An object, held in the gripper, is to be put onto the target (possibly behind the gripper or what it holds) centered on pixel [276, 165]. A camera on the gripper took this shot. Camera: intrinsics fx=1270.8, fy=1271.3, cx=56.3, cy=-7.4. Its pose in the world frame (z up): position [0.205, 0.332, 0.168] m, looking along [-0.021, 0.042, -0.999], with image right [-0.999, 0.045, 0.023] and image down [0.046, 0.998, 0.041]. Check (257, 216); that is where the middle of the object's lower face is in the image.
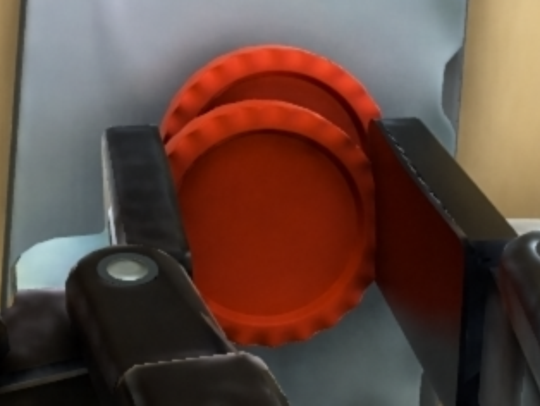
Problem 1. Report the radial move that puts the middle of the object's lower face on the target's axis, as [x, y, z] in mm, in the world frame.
[-3.3, -6.3, 0.0]
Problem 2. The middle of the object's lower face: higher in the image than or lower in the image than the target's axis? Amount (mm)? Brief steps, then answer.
Leading end at (257, 216), target at (276, 165)
Gap along the axis ≈ 2.4 mm
Pushed straight on, it lands at (254, 212)
Its miss has a component of 47.1 px down in the image
Scale that way ≈ 7.27 px/mm
Offset = 47.1 / 7.27 = 6.5 mm
Answer: 6.5 mm lower
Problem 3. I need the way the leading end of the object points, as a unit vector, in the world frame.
[0.00, -0.02, -1.00]
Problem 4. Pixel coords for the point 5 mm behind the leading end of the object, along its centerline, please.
(264, 225)
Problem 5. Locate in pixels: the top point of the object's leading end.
(258, 98)
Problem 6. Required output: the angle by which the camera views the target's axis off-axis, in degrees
15
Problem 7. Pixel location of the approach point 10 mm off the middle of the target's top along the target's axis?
(292, 179)
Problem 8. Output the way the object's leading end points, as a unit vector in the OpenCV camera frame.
[-0.02, -0.06, 1.00]
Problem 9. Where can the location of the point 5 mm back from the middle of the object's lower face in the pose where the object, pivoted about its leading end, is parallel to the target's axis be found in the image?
(264, 224)
